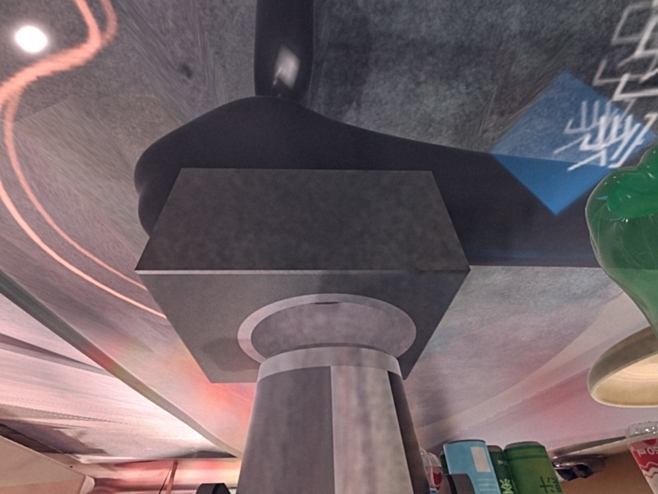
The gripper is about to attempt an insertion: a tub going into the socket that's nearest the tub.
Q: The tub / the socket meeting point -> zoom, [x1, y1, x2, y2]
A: [120, 204, 410, 494]
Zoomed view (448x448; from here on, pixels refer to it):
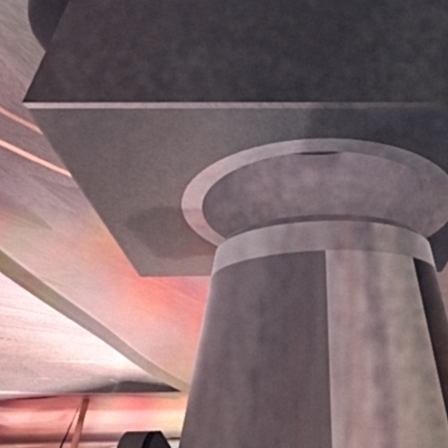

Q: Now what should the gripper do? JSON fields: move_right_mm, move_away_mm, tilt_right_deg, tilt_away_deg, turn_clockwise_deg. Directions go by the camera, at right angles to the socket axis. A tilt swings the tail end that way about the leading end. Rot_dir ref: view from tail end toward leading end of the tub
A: {"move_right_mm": -0.4, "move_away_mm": -0.7, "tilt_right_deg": 0, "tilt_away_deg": -7, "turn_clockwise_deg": 0}

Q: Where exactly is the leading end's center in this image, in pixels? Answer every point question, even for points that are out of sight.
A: (322, 247)

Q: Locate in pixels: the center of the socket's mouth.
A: (320, 213)

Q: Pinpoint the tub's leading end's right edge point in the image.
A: (424, 243)

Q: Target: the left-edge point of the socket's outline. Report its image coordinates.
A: (203, 217)

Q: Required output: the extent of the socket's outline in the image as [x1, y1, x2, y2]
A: [202, 151, 437, 257]

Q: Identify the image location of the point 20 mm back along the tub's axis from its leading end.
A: (325, 338)

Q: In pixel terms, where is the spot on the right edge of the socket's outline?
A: (436, 210)

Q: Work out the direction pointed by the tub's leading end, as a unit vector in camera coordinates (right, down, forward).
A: [-0.03, -0.82, 0.57]

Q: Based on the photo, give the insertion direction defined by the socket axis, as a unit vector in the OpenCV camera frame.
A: [-0.03, -0.75, 0.66]

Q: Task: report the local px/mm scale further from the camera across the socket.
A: 1.7

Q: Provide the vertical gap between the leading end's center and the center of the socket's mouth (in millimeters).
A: 8.4

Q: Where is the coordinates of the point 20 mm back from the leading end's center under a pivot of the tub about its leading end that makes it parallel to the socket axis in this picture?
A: (325, 336)

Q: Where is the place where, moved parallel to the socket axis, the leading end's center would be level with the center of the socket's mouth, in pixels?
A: (322, 214)
